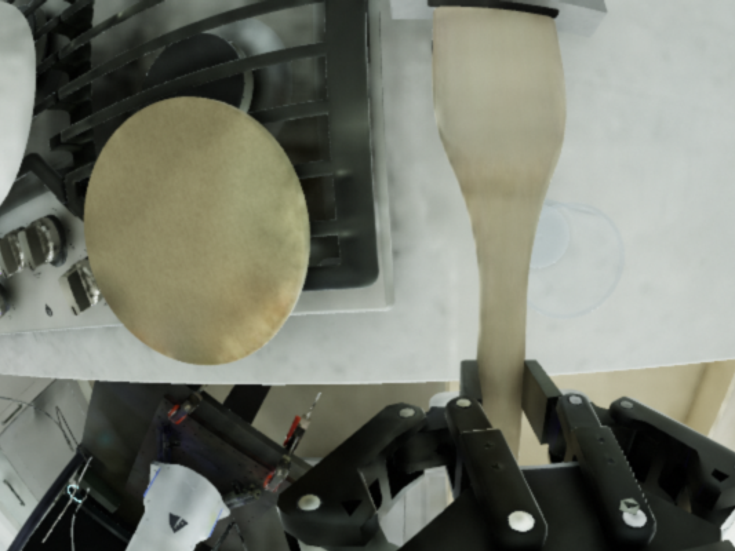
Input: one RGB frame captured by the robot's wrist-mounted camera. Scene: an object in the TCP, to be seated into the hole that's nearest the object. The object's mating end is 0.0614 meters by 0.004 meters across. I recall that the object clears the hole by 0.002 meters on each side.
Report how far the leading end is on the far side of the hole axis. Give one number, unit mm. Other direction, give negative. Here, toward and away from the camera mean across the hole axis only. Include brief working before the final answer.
Leading end at (495, 9), hole at (494, 5)
Gap along the axis ≈ 3.2 mm
Pushed straight in, it lands at (494, 5)
Its miss has a component of 0.2 px closer to the camera
Scale that way ≈ 1.3 px/mm
Offset = 0.2 / 1.3 = 0.2 mm
So: -0.2

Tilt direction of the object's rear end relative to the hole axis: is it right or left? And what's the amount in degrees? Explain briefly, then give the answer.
Leading end at (495, 9)
50 mm back along its center line: (500, 93)
If it were straight, that would be at (502, 87)
The difference has a component of 2.2 px left
At about 2.27 px/mm, that's 2.2 / 2.27 = 1.0 mm
Its rear end leans asin(1.0 / 50) = 1° that way, so its leading end points right
So: 1° left

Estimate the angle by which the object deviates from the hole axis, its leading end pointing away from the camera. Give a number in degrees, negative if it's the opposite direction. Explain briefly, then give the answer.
Leading end at (495, 9)
50 mm back along its center line: (500, 93)
If it were straight, that would be at (502, 87)
The difference has a component of 6.9 px farther from the camera
At about 1.15 px/mm, that's 6.9 / 1.15 = 6.0 mm
Its rear end leans asin(6.0 / 50) = 7° that way, so its leading end points closer to the camera
So: -7
